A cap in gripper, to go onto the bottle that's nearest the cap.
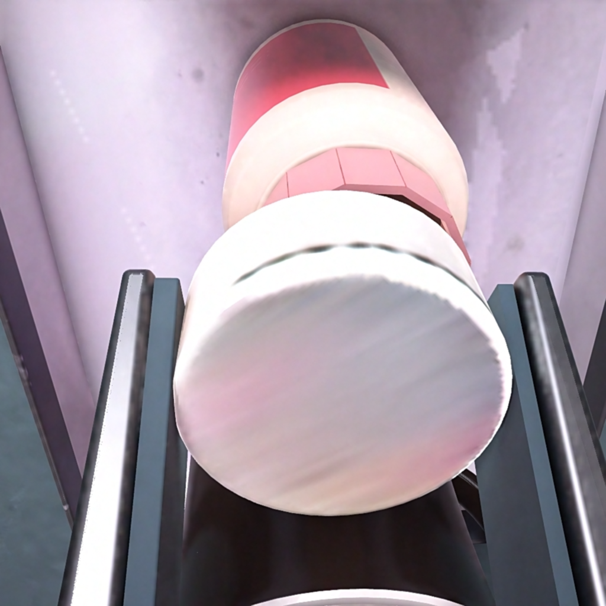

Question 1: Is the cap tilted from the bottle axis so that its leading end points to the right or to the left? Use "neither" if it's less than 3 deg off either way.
neither
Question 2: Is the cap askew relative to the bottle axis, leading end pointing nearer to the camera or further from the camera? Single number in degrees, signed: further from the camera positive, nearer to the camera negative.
-1.5
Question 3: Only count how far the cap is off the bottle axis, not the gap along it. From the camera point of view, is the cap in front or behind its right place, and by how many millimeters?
In front, 4 mm
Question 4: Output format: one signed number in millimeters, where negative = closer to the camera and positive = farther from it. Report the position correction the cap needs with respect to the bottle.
4
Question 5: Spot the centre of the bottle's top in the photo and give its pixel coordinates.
(362, 283)
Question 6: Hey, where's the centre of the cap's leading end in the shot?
(330, 318)
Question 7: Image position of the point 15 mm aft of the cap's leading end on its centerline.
(340, 389)
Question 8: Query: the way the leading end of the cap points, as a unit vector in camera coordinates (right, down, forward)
[-0.05, -0.57, 0.82]
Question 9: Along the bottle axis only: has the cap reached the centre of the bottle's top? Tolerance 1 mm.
no
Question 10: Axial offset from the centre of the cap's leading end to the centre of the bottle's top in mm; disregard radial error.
13 mm
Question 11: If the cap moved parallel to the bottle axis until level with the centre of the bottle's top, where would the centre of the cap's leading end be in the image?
(323, 270)
